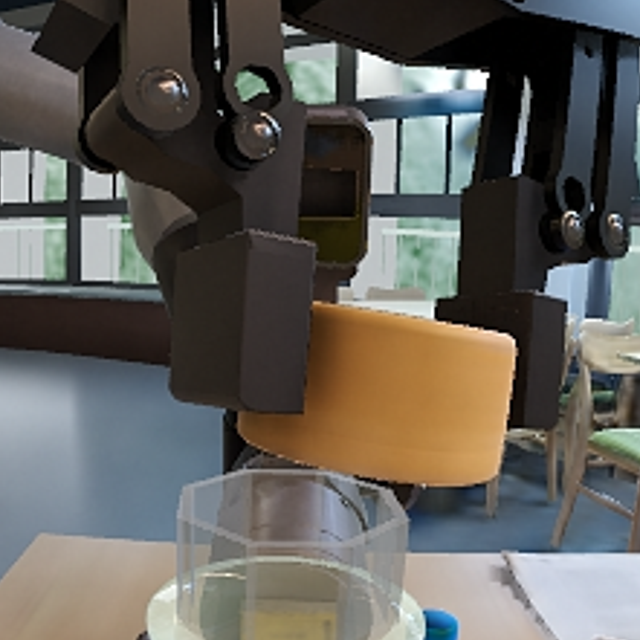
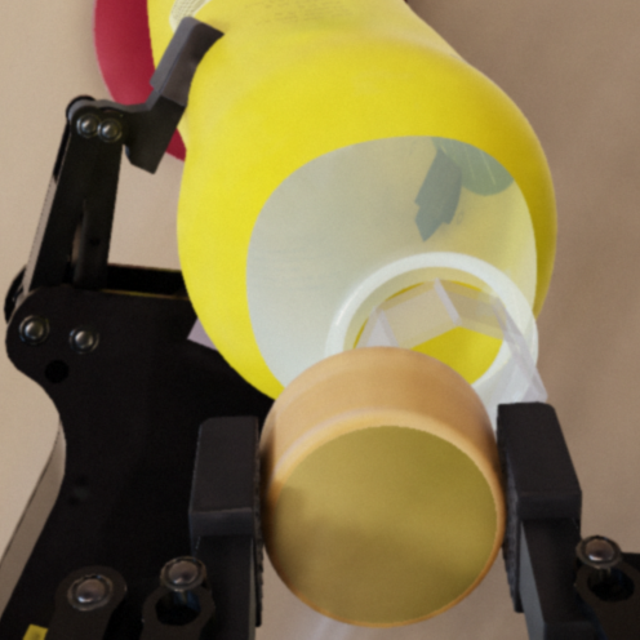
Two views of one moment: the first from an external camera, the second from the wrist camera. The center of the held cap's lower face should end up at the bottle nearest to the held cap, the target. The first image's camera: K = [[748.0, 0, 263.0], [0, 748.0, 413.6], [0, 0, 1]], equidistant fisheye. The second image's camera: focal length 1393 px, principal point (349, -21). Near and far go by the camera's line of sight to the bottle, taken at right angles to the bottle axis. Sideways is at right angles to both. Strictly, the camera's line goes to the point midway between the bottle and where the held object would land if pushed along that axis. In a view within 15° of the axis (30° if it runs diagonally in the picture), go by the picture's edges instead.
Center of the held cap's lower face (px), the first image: (367, 450)
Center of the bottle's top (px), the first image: (290, 502)
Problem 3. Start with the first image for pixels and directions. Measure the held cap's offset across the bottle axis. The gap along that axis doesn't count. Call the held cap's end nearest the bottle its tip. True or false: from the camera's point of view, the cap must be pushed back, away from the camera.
False
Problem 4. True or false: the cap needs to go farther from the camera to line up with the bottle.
False
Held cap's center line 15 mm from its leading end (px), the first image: (387, 325)
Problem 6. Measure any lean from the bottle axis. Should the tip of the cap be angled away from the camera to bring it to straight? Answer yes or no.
yes
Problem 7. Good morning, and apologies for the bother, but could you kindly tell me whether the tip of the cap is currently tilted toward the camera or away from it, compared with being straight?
Toward
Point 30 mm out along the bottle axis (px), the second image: (522, 534)
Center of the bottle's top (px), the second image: (457, 403)
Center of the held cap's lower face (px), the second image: (377, 451)
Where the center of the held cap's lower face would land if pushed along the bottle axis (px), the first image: (365, 480)
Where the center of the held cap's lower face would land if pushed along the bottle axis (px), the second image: (371, 436)
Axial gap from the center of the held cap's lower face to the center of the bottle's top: 3.8 mm
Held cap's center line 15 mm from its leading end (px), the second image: (384, 520)
